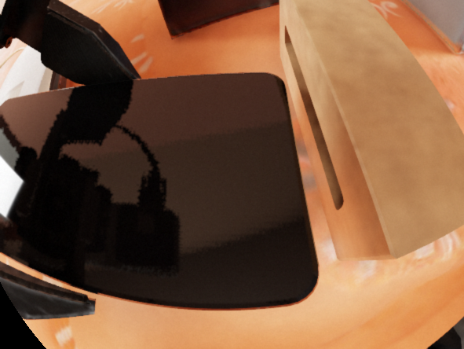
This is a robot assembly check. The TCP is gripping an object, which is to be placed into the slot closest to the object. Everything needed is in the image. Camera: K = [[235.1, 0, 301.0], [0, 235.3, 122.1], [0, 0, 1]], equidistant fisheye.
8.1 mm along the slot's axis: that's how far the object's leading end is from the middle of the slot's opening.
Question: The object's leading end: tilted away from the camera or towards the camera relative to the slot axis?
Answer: away
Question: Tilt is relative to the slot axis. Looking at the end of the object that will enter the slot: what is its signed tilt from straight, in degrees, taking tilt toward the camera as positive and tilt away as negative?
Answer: -2.3°
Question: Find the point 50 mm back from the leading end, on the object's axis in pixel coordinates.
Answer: (129, 169)
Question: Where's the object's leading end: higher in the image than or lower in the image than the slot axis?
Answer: lower
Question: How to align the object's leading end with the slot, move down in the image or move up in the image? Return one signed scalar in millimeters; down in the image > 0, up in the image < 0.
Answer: -19.3
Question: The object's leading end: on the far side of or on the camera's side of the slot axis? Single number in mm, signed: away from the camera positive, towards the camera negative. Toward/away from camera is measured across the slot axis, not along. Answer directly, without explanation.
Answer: -13.0
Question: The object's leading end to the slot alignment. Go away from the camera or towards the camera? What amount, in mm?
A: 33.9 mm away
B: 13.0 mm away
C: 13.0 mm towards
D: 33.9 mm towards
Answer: B
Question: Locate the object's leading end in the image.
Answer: (298, 163)
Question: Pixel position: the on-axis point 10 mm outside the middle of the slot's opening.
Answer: (276, 102)
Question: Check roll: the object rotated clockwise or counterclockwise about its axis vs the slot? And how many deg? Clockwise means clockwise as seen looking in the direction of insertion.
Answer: counterclockwise, 6.1°
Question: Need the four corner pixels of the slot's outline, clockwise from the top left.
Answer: (284, 23), (345, 203), (336, 212), (284, 43)
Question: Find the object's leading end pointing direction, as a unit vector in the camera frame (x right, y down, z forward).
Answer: [0.98, -0.04, 0.20]
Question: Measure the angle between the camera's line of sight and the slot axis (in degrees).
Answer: 78.2°
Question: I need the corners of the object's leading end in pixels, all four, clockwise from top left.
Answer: (285, 75), (325, 285), (318, 286), (283, 92)
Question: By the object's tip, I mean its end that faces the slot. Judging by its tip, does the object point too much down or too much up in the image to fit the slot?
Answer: down
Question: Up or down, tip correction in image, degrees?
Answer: Up 7.4°
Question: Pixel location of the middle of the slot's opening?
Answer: (306, 98)
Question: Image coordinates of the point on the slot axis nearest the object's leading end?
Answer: (282, 102)
